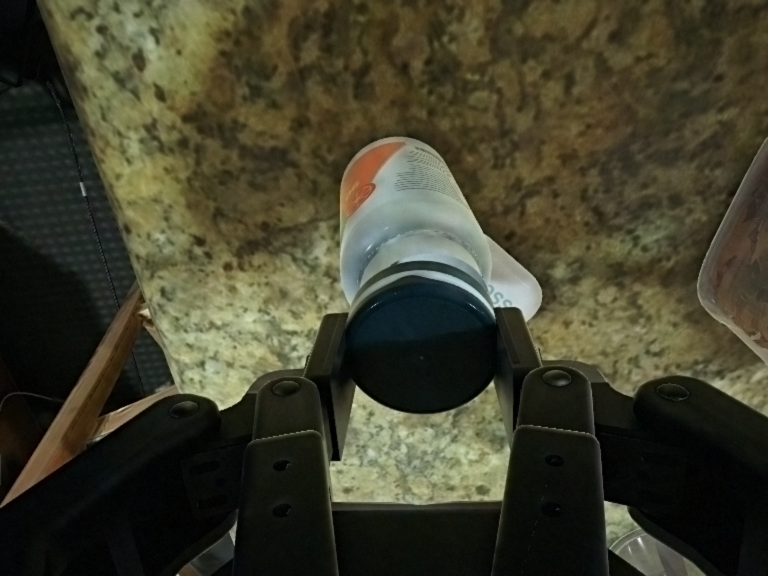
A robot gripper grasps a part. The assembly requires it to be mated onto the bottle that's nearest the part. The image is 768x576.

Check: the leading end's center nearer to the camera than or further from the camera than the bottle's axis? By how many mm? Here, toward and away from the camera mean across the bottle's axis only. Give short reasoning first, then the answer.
Leading end at x=421, y=325, bottle at x=426, y=312
Gap along the axis ≈ 10.8 mm
Pushed straight on, it lands at x=417, y=304
Its miss has a component of 9.2 px nearer to the camera
Scale that way ≈ 2.87 px/mm
Offset = 9.2 / 2.87 = 3.2 mm
So: 3.2 mm nearer
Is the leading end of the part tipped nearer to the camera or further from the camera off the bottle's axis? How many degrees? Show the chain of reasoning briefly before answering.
If it were straight, the part would be seen about 35° from end-on
It's seen about 34° from end-on
Its tail end leans 35 - 34 = 1° nearer to the camera, so its leading end points further from the camera
So: 1° further
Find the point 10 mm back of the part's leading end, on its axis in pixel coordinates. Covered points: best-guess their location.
x=421, y=347
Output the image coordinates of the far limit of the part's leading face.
x=433, y=382
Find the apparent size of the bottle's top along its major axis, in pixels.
129
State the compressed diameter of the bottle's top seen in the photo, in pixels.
108
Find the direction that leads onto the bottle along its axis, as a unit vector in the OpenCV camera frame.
[-0.06, -0.50, 0.86]
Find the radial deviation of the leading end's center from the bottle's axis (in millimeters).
3.8
